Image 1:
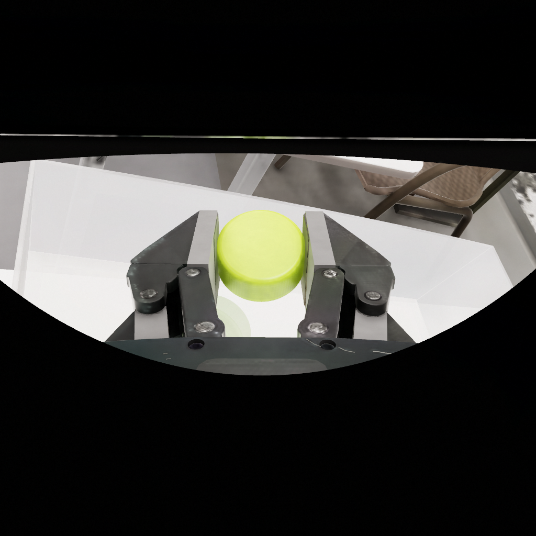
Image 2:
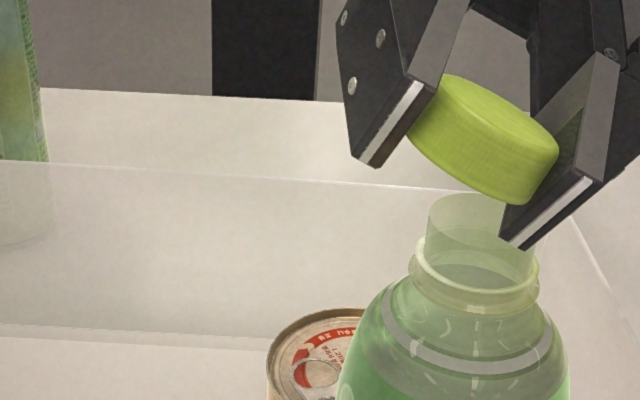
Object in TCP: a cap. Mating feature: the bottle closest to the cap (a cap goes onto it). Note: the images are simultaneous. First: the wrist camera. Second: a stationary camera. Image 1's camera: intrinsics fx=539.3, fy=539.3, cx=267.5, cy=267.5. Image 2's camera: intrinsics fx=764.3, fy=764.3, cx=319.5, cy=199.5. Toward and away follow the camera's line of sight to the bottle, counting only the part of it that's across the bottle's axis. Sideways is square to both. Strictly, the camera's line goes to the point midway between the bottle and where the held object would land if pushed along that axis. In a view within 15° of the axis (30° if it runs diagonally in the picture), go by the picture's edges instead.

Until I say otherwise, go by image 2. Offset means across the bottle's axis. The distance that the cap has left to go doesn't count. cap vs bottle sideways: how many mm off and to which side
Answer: 6.0 mm, left

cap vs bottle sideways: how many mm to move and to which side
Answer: 6.0 mm, right

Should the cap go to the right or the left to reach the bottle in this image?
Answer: The right

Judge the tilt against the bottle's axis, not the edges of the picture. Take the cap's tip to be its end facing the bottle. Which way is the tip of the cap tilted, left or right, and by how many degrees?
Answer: Left, 22.6 degrees

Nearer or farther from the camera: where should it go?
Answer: farther

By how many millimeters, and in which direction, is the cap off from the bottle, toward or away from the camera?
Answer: 15.2 mm toward the camera

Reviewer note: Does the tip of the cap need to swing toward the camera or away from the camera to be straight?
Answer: The tip needs to swing 9.1° away from the camera.

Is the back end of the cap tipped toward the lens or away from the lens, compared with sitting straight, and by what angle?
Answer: Away from the lens, 9.1°
